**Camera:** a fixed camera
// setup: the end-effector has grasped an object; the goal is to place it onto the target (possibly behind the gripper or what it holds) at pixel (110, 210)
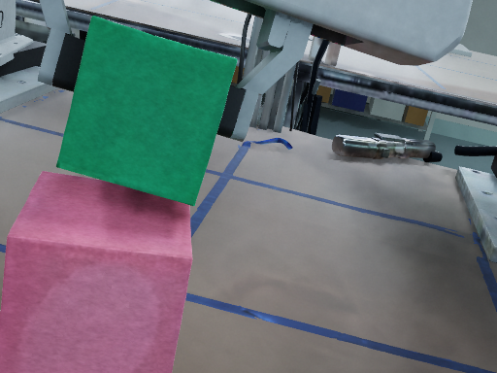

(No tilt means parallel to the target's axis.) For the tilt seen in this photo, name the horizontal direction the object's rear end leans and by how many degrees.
Right, 8°

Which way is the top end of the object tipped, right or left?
It's tipped right.

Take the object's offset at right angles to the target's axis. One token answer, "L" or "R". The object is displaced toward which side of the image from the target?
R

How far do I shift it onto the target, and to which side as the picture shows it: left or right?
4 mm to the left

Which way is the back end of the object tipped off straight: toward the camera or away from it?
The back end is tipped away from the camera.

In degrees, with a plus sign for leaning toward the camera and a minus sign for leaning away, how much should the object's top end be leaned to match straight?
+7°

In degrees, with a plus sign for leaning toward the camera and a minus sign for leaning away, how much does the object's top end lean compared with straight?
-7°

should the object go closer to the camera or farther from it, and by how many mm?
closer to the camera, 10 mm

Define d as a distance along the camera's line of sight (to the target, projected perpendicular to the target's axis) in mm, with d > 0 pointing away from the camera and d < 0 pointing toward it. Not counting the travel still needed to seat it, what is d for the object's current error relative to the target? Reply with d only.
10
